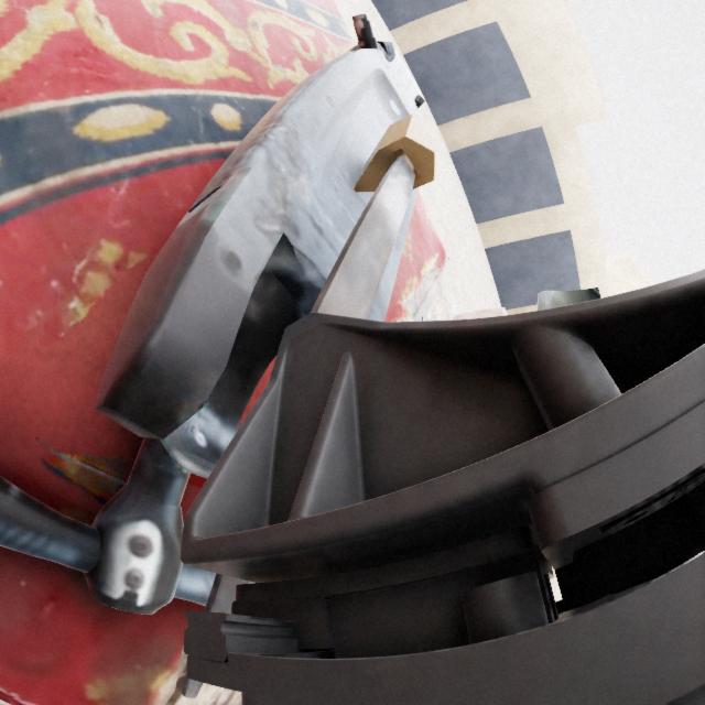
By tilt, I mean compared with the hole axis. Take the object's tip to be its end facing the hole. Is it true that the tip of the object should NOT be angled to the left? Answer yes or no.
no
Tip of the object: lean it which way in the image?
Left
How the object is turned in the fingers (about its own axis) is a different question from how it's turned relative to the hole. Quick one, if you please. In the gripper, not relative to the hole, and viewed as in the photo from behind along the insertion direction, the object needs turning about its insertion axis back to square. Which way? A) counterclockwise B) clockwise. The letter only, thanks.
B
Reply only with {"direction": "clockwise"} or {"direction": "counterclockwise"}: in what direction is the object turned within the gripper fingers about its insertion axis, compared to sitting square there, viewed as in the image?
{"direction": "counterclockwise"}
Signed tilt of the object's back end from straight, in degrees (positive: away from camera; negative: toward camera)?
+4°
